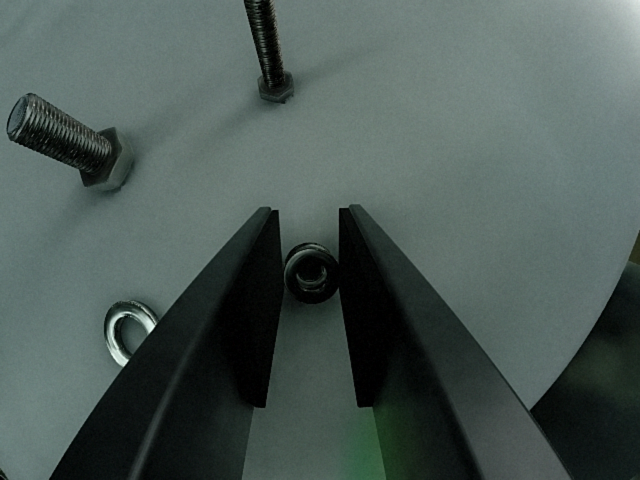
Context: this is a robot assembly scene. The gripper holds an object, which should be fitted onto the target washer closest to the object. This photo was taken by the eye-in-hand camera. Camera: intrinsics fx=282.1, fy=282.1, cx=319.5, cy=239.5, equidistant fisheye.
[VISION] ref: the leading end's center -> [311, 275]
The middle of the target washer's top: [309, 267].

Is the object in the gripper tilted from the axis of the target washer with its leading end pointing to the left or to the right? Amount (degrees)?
Can't tell exactly from this view: probably between 21 deg left and 24 deg right. A closer look or another angle would help.
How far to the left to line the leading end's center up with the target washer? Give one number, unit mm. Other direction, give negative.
0.8
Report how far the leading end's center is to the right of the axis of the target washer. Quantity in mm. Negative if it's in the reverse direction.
0.8
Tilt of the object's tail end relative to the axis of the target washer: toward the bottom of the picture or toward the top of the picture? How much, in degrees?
Can't tell exactly from this view: somewhere between 24 deg up and 22 deg down. I'd look again from closer, or from another side.
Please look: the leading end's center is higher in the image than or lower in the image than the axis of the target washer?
Lower
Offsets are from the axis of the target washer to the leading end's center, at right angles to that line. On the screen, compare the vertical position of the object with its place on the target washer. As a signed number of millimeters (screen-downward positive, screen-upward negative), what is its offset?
+2.3 mm
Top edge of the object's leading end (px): [311, 247]
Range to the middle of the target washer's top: 10.9 cm
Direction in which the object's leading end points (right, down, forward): [-0.02, -0.09, 1.00]
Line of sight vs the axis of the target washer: 2 deg
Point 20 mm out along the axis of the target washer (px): [309, 269]
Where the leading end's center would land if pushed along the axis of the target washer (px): [312, 273]
